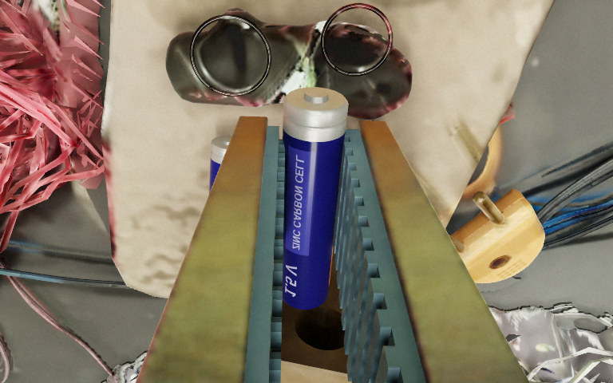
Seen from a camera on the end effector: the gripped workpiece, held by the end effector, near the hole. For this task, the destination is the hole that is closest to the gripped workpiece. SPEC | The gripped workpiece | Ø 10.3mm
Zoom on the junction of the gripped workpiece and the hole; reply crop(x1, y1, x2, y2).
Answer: crop(160, 60, 480, 380)
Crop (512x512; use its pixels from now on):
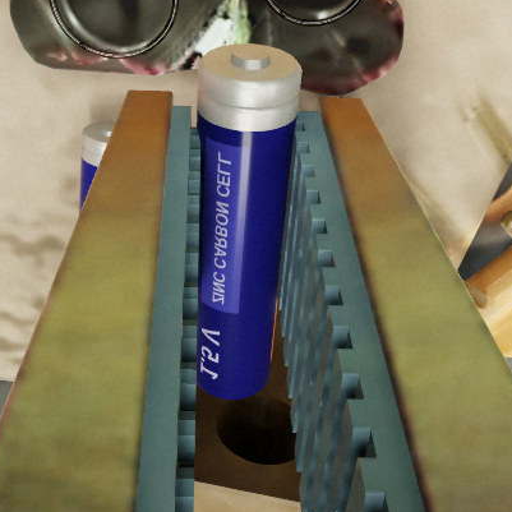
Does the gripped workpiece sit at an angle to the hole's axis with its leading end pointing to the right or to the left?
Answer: right
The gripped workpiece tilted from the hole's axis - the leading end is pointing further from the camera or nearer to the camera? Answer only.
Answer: further
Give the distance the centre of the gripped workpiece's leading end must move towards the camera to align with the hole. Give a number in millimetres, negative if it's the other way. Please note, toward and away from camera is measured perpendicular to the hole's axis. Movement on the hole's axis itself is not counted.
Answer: 2
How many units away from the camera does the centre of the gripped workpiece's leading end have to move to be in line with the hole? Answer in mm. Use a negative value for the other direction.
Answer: -2
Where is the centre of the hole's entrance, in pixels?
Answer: (262, 428)
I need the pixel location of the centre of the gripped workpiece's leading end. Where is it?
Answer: (230, 372)
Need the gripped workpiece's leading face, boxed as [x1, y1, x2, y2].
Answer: [191, 344, 269, 402]
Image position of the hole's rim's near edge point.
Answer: (256, 463)
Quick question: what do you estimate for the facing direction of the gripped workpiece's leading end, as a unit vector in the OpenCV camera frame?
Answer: [-0.05, 0.83, 0.56]
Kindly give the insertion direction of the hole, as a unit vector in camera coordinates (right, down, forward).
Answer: [-0.14, 0.87, 0.47]
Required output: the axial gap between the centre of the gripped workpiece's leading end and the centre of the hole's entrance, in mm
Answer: 7
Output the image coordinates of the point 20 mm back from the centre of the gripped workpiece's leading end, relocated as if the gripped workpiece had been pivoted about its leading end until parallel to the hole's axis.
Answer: (254, 242)
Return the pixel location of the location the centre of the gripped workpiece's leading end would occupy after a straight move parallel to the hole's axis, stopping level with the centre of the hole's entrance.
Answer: (223, 411)
